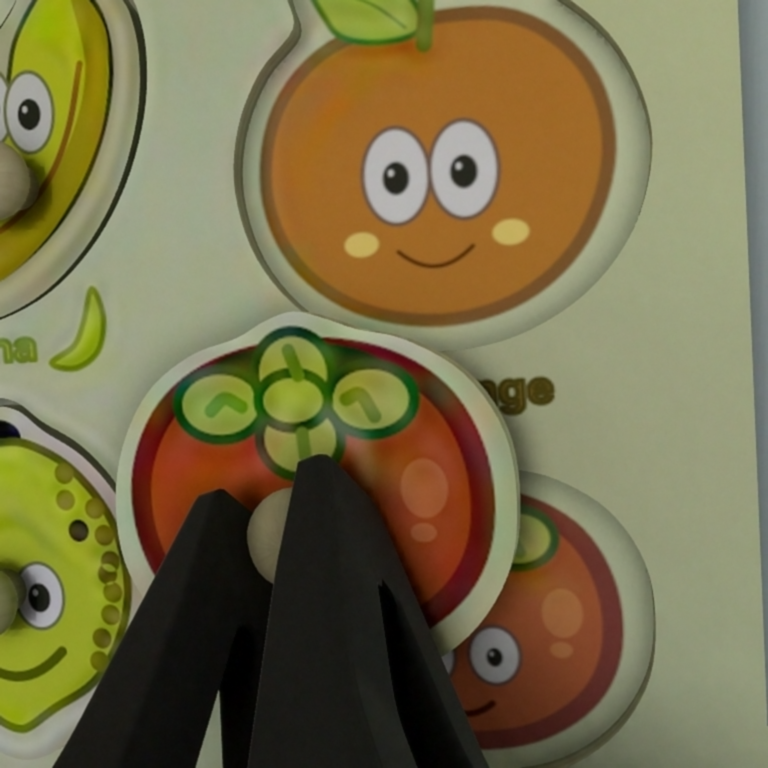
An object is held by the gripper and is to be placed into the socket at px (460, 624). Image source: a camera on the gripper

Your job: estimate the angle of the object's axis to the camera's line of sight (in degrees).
22°
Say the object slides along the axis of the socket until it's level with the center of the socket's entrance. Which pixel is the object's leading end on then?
(345, 477)
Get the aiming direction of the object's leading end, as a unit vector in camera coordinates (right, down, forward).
[0.25, -0.07, 0.97]
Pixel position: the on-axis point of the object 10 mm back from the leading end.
(285, 514)
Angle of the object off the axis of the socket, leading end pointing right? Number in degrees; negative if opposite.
2
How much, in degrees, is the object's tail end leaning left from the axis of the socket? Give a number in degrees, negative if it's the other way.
2
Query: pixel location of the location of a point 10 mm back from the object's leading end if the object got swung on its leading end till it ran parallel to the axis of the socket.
(288, 513)
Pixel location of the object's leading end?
(313, 497)
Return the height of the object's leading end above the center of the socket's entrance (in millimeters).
16.2 mm
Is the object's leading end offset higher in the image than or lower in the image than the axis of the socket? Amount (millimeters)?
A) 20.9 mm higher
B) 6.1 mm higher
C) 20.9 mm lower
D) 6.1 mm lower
A
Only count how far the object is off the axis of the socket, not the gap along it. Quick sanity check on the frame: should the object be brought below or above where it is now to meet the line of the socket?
Below
